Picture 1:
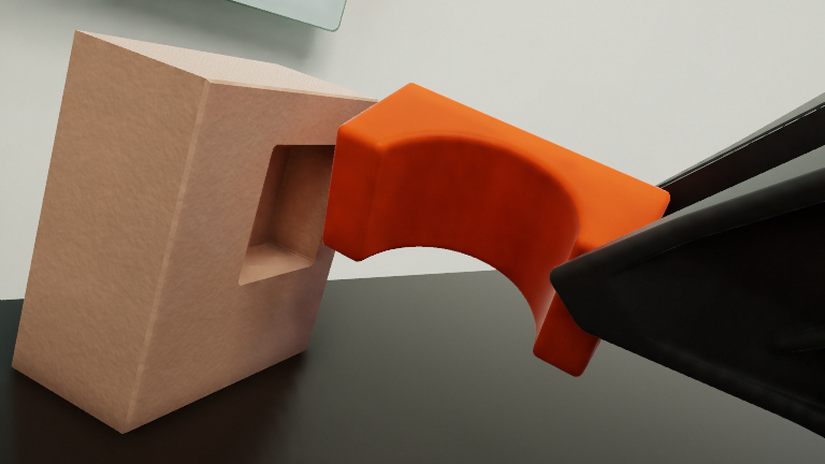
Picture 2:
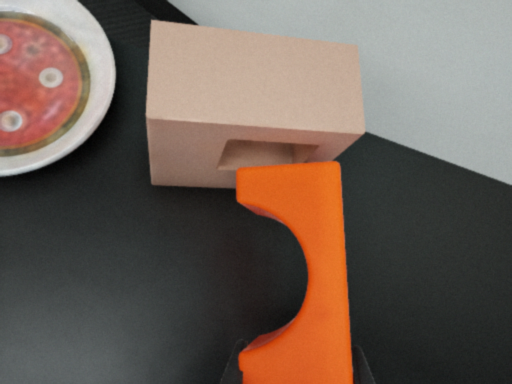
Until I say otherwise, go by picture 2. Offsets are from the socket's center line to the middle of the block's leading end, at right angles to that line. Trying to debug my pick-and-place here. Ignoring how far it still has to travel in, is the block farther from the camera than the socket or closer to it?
Closer

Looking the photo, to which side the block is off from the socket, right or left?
Right

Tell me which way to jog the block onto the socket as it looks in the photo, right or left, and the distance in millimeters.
Left, 9 millimeters

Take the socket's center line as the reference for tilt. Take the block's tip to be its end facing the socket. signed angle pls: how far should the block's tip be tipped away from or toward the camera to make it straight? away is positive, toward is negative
+5°

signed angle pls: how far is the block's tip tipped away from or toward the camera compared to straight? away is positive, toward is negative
-5°

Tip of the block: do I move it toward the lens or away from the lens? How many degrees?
Away from the lens, 5°
